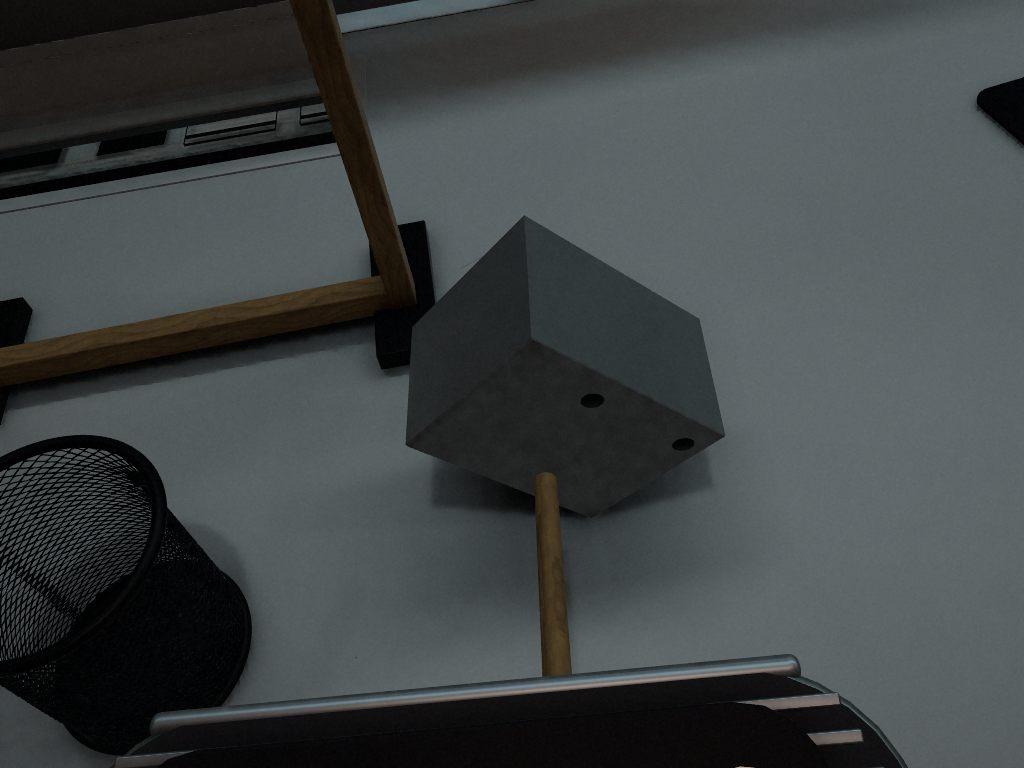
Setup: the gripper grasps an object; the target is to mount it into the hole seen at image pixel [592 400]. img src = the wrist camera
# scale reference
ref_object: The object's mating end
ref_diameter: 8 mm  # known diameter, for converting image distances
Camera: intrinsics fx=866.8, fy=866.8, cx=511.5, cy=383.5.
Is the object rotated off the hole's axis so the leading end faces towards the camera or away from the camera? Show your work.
If it were straight, the object would be seen about 58° from end-on
It's seen about 39° from end-on
Its tail end leans 58 - 39 = 19° towards the camera, so its leading end points away from the camera
Answer: away
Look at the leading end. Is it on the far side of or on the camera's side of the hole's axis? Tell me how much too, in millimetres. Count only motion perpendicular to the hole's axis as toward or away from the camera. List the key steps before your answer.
Leading end at (545, 479), hole at (592, 400)
Gap along the axis ≈ 30.2 mm
Pushed straight in, it lands at (541, 410)
Its miss has a component of 5.1 px away from the camera
Scale that way ≈ 1.62 px/mm
Offset = 5.1 / 1.62 = 3.1 mm
Answer: far side, 3.1 mm
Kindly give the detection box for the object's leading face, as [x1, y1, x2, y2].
[534, 470, 556, 487]
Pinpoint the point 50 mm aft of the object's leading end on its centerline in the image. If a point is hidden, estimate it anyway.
(551, 583)
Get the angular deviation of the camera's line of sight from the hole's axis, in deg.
53°
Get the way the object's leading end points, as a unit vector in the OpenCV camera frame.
[-0.01, -0.54, 0.84]
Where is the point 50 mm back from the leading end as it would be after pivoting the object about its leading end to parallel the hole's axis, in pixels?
(553, 613)
